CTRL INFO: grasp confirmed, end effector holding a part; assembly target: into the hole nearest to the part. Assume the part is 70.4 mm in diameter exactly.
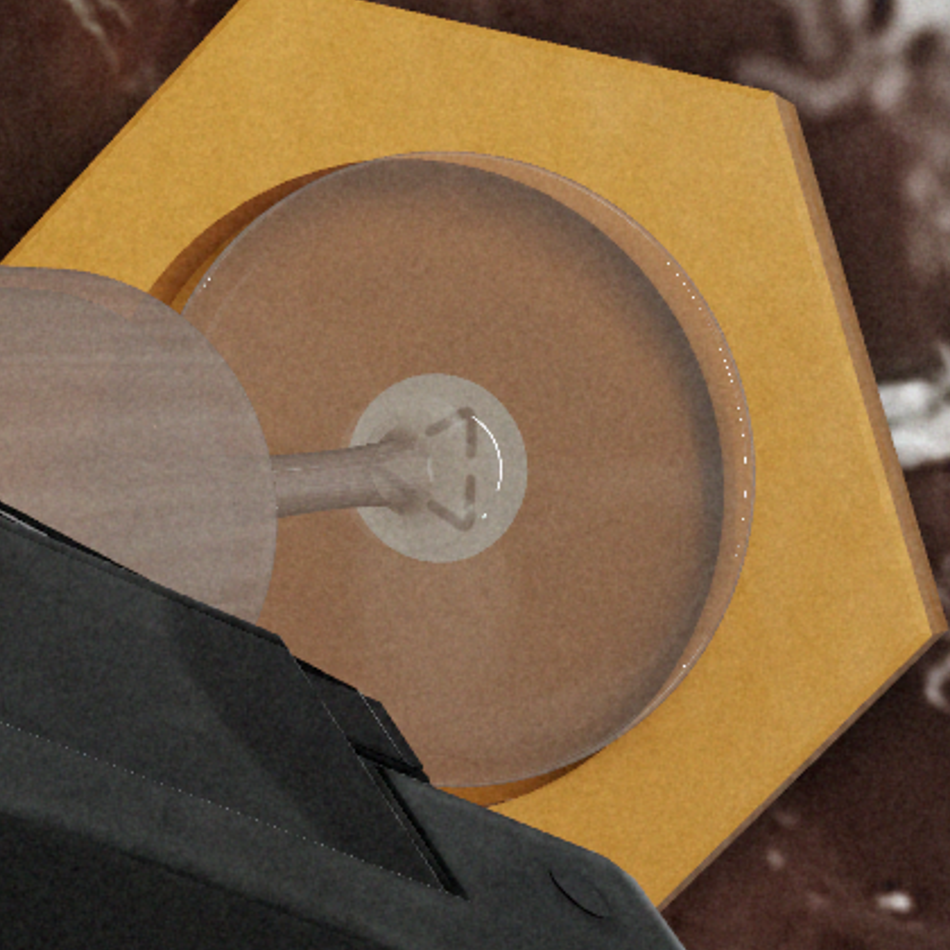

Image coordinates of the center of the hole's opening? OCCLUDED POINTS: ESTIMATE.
(394, 485)
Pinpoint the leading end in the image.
(441, 467)
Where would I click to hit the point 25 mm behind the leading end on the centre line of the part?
(366, 476)
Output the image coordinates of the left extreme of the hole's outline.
(87, 484)
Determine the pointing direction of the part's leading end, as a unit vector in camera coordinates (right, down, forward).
[0.43, 0.04, 0.90]
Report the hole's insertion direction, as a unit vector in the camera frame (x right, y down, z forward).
[0.37, 0.08, 0.93]
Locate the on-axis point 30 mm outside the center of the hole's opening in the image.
(318, 487)
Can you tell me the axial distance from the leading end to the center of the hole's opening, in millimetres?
5
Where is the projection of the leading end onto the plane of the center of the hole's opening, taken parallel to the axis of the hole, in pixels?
(454, 467)
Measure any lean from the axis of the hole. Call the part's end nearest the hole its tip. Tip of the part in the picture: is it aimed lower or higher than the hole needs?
higher
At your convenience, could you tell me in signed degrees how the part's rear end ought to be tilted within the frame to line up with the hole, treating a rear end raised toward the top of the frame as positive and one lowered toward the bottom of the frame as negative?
+2°
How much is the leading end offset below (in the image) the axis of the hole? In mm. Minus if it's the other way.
-2
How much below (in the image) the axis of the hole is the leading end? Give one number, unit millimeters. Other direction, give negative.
-2
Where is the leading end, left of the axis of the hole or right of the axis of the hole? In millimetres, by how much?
7 mm right
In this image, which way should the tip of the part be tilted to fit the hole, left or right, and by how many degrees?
Left, 4 degrees
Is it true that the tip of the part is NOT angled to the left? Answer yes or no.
yes
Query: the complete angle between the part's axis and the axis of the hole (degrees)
4
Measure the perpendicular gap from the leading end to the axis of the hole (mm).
7
